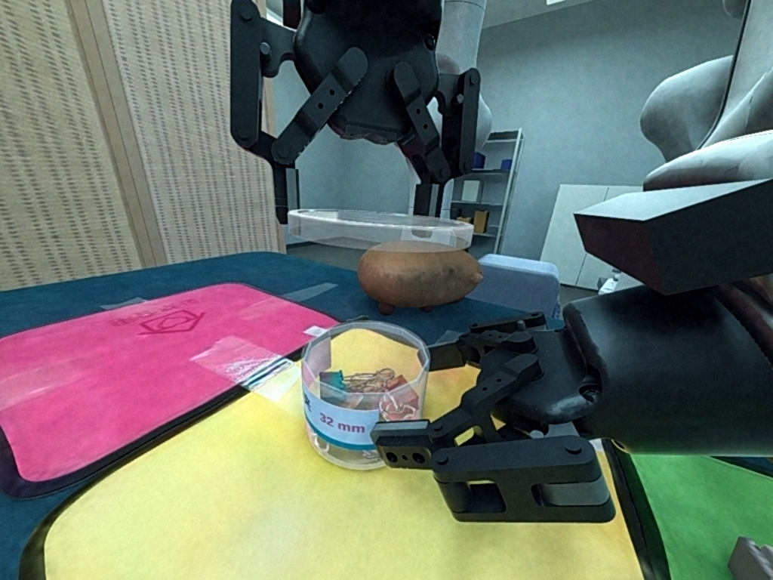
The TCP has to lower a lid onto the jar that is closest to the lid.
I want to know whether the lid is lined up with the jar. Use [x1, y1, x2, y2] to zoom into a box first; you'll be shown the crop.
[240, 180, 620, 560]
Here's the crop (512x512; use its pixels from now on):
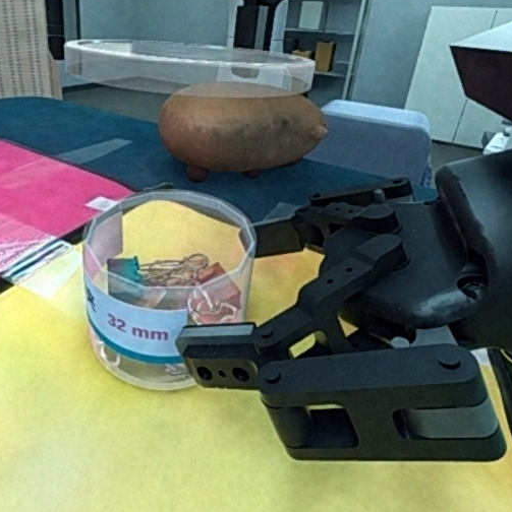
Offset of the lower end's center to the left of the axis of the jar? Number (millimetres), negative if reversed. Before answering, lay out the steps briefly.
Lower end at (190, 73), jar at (171, 230)
Gap along the axis ≈ 88.8 mm
Pushed straight on, it lands at (181, 246)
Its miss has a component of 11.1 px to the right
Scale that way ≈ 1.87 px/mm
Offset = 11.1 / 1.87 = 5.9 mm
So: -5.9
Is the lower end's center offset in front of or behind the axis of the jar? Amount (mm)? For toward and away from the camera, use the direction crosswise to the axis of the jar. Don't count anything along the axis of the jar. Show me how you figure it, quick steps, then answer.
Lower end at (190, 73), jar at (171, 230)
Gap along the axis ≈ 88.8 mm
Pushed straight on, it lands at (181, 246)
Its miss has a component of 16.5 px toward the viewer
Scale that way ≈ 1.11 px/mm
Offset = 16.5 / 1.11 = 14.9 mm
So: 14.9 mm in front
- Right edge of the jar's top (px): (251, 232)
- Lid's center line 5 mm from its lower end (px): (190, 61)
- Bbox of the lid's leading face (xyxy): [65, 59, 310, 97]
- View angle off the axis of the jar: 56 degrees
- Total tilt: 1 degree
